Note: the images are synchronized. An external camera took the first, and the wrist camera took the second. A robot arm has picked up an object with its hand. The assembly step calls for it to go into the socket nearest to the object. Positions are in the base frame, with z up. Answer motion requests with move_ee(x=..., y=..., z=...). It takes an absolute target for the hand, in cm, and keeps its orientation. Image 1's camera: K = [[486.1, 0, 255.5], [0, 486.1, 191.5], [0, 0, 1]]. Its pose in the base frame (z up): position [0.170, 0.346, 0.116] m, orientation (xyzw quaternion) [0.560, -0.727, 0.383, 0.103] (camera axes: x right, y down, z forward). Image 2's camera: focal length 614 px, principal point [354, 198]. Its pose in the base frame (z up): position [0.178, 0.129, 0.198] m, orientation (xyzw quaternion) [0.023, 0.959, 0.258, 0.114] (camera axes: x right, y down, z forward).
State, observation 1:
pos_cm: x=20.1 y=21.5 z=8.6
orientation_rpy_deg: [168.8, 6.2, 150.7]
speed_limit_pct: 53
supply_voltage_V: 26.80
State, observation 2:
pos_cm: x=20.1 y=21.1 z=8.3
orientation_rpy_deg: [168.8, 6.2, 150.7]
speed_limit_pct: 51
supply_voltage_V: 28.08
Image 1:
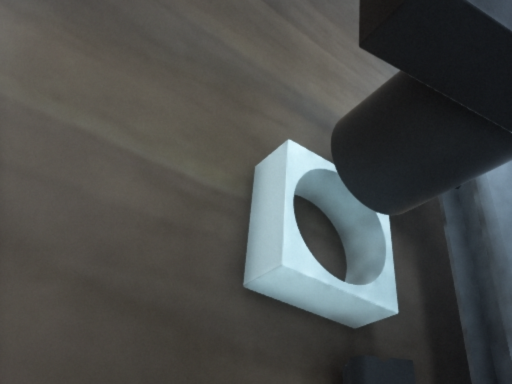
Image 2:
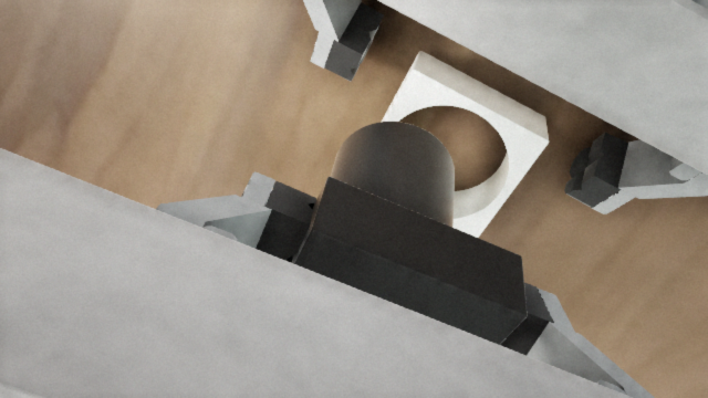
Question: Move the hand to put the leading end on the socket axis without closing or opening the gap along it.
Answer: move_ee(x=18.8, y=21.7, z=8.3)

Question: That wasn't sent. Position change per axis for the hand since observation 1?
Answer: x=0.0 y=-0.4 z=-0.3
